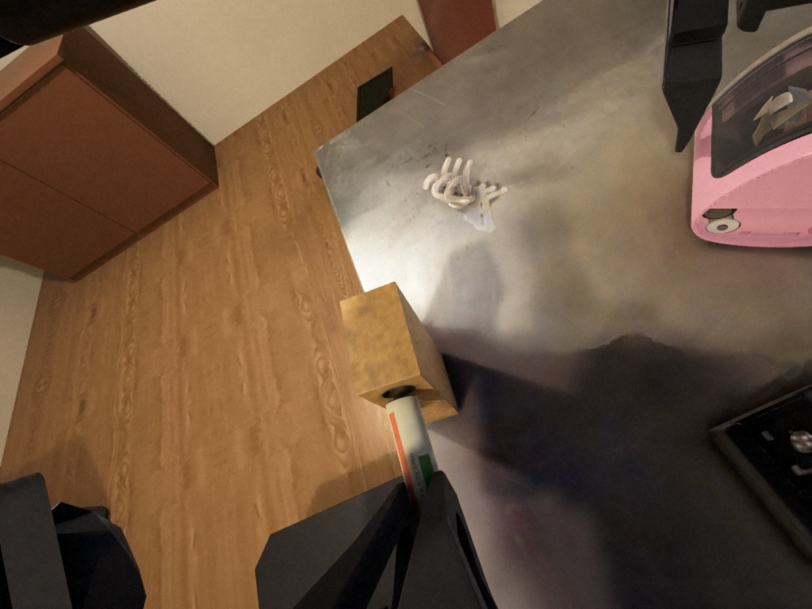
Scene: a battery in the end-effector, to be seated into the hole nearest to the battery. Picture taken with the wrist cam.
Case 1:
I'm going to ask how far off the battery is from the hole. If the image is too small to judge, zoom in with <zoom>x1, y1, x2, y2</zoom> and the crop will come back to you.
<zoom>310, 340, 470, 500</zoom>
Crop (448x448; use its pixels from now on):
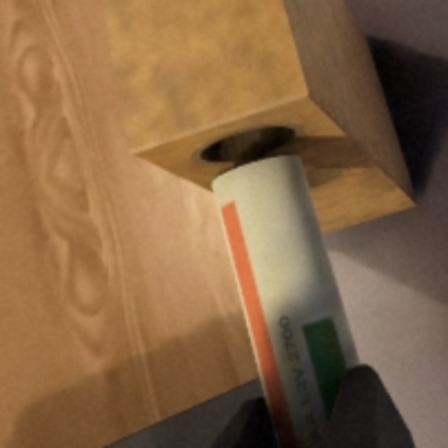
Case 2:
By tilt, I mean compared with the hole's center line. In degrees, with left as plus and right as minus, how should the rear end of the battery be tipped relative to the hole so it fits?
+2°
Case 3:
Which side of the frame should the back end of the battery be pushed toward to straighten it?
Left
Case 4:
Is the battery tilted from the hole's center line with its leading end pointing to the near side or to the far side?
Near side
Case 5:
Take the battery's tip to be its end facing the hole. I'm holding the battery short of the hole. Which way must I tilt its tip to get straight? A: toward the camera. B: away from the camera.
B
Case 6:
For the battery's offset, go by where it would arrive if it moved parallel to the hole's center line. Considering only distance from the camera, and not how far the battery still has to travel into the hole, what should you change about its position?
Move it closer to the camera
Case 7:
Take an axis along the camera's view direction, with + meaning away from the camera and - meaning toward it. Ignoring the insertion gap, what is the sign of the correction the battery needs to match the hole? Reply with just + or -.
-
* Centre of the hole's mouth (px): (248, 144)
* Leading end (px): (254, 166)
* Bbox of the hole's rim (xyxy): [200, 126, 295, 162]
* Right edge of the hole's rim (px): (296, 132)
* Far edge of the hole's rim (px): (251, 157)
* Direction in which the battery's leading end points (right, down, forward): [-0.27, -0.86, 0.43]
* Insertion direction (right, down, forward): [-0.24, -0.85, 0.47]
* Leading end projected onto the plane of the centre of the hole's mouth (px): (251, 150)
